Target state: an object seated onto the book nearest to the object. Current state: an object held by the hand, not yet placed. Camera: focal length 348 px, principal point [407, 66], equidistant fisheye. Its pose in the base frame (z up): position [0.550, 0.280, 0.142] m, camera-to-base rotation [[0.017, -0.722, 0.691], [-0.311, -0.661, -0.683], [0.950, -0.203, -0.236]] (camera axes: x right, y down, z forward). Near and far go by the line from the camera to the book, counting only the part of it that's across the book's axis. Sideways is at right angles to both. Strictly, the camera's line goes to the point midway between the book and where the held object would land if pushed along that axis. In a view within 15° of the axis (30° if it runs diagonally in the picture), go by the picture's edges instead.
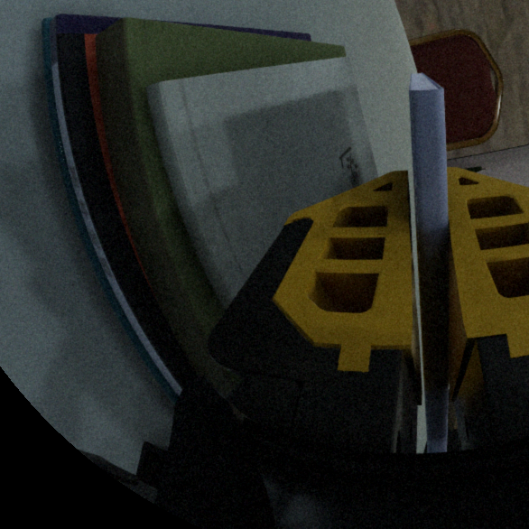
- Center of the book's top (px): [346, 264]
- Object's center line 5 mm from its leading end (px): [433, 304]
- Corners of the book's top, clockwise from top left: [159, 80], [350, 55], [417, 313], [358, 474]
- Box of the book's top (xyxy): [159, 55, 417, 474]
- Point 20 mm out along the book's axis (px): [382, 264]
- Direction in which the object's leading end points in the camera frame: [-1.00, 0.05, 0.02]
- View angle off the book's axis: 63°
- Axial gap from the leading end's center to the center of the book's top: 40.0 mm
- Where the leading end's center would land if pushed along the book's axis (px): [343, 303]
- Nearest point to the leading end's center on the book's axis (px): [421, 262]
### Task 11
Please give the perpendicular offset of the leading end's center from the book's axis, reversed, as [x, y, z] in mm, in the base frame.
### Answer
[21.1, 0.8, 0.0]
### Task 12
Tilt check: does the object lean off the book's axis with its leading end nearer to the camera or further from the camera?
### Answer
Nearer
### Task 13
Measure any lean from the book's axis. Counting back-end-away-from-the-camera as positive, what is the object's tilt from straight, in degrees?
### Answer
16 degrees
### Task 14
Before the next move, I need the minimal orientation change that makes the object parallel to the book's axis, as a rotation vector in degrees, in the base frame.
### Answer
[-15, -3, 0]
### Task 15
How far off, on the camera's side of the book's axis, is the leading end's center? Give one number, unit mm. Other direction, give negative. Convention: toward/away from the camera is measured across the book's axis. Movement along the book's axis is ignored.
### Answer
2.3
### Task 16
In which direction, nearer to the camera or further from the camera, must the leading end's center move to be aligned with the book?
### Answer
Further
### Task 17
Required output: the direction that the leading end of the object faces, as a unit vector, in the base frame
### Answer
[-0.04, 0.27, -0.96]
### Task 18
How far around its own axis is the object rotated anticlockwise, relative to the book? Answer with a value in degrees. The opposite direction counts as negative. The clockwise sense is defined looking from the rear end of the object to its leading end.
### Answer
-2
